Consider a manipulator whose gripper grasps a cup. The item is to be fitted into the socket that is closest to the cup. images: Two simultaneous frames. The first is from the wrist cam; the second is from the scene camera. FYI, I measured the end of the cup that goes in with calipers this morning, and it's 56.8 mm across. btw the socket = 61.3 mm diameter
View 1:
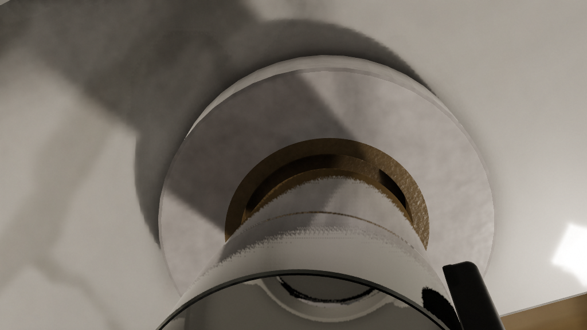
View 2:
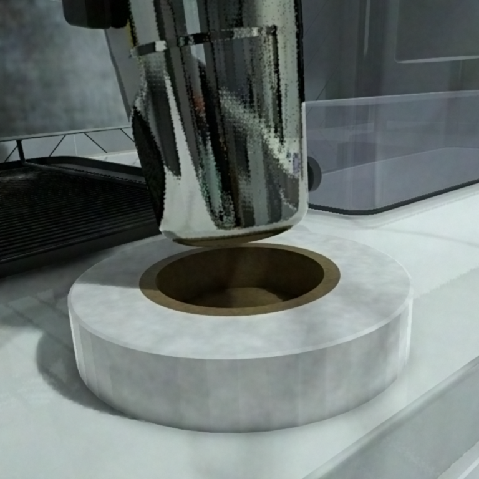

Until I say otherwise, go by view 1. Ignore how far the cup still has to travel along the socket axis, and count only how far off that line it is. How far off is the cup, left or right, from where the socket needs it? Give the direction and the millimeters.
1.2 mm right
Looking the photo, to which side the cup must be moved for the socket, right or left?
Left
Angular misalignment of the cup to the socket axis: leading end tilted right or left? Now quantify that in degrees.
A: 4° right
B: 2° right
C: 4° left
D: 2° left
A
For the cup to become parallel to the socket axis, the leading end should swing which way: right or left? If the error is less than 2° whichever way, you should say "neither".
left
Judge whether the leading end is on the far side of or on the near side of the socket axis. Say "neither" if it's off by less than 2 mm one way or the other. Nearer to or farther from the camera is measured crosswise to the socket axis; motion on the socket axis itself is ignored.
near side
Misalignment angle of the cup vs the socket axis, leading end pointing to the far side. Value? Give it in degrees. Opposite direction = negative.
+5
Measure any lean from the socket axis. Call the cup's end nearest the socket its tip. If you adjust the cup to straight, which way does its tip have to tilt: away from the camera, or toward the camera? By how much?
Toward the camera, 5 degrees
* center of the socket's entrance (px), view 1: (326, 235)
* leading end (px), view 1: (330, 242)
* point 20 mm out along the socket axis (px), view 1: (328, 262)
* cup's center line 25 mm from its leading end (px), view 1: (326, 275)
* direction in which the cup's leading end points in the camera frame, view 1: [0.10, -0.27, 0.96]
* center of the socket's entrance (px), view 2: (239, 272)
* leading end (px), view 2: (235, 230)
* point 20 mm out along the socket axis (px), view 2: (237, 219)
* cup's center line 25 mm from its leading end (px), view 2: (225, 161)
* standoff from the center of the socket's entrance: 14.6 mm
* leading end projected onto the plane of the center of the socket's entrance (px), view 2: (237, 268)
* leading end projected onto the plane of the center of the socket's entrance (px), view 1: (329, 223)
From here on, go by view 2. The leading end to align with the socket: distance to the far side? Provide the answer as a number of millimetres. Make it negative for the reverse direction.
-4.6
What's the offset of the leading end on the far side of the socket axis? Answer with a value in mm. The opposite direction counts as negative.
+4.6
